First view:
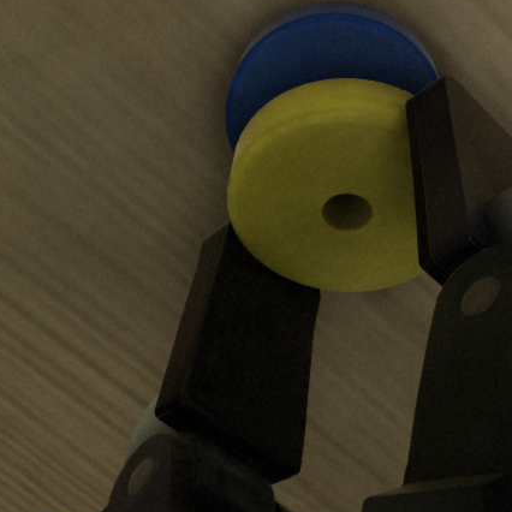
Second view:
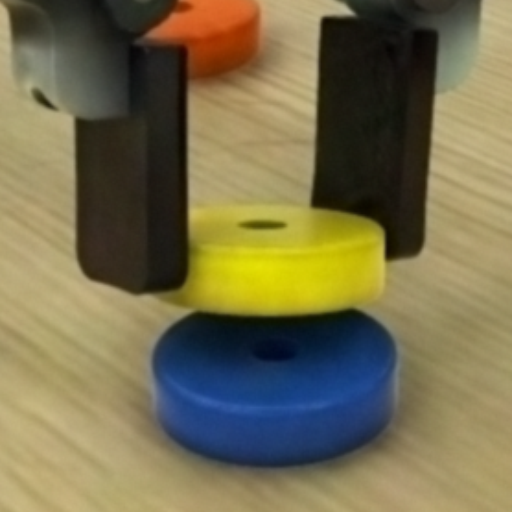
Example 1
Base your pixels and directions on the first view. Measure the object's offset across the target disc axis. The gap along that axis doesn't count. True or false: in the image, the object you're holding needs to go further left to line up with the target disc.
True
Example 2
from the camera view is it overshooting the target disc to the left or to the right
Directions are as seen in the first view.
to the right
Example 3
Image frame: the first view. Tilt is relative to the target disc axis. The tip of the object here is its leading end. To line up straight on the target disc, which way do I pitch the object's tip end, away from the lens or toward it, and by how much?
Away from the lens, 15°
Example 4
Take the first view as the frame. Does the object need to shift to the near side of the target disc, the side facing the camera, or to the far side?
near
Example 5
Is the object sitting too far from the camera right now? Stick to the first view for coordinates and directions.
Yes
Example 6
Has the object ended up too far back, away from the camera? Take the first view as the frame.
Yes
